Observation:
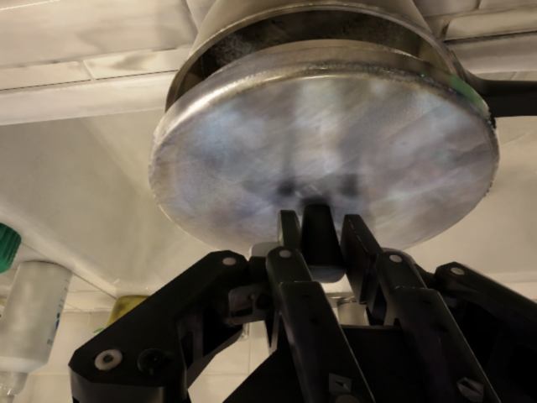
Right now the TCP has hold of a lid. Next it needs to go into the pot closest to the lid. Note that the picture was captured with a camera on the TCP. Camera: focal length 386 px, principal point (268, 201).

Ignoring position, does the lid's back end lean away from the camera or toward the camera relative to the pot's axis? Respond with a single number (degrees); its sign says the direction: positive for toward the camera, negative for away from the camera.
1
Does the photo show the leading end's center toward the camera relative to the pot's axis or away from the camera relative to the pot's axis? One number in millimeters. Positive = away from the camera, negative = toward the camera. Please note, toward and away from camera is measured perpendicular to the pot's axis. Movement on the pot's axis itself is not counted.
-11
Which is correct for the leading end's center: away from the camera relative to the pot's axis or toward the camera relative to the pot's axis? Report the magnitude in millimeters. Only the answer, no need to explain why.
Toward, 11 mm
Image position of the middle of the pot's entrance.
(310, 137)
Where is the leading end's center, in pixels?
(313, 162)
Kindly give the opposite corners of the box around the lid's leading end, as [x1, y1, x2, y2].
[171, 38, 467, 227]
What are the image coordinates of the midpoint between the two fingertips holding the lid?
(317, 232)
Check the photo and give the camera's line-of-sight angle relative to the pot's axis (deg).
50 degrees
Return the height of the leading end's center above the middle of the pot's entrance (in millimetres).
25 mm
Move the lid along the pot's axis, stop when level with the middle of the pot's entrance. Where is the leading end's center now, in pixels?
(311, 124)
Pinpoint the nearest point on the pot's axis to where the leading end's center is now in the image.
(312, 174)
